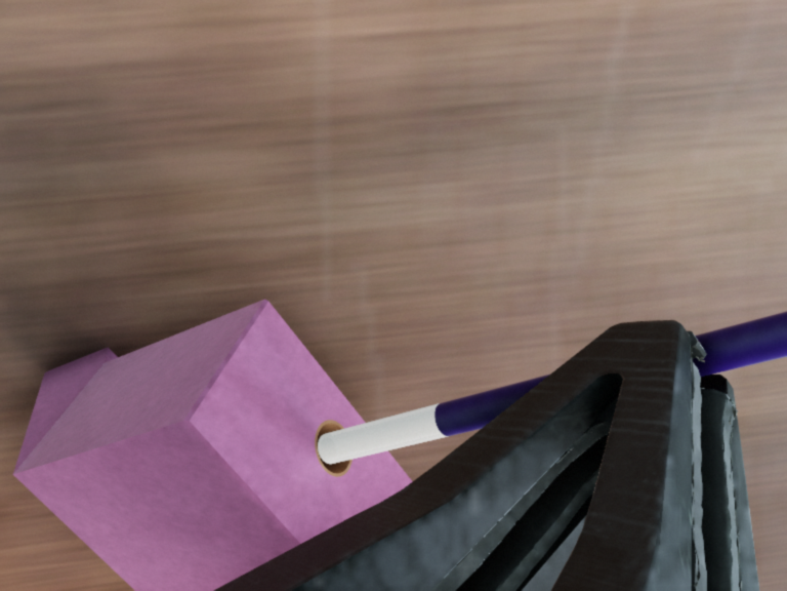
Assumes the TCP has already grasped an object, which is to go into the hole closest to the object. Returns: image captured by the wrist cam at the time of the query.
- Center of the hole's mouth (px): (334, 448)
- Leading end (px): (328, 448)
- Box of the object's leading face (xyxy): [317, 433, 339, 463]
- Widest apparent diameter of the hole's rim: 51 px
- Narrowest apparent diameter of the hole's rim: 32 px
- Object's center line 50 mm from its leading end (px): (577, 386)
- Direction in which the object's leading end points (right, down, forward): [-0.76, 0.28, 0.59]
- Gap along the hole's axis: 1 mm
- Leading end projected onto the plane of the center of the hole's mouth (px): (324, 449)

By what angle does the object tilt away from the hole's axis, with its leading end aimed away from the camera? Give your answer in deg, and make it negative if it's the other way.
3

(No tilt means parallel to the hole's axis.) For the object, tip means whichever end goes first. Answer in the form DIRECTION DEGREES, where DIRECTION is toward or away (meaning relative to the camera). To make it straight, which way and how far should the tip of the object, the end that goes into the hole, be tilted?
toward 3

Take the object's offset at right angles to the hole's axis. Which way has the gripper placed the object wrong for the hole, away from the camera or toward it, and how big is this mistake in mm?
Toward the camera, 3 mm.

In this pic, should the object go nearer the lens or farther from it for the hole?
Farther
